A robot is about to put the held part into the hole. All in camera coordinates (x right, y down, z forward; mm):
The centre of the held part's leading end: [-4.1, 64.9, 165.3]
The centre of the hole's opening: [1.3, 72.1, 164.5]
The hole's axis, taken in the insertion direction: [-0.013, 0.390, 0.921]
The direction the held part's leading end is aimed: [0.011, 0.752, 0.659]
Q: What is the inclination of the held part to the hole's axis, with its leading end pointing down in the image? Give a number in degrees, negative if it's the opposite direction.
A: +25.8
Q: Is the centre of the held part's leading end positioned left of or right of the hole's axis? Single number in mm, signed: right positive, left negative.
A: -5
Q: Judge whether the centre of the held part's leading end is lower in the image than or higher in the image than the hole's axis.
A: higher
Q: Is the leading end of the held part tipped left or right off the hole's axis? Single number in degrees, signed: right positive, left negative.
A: +1.3
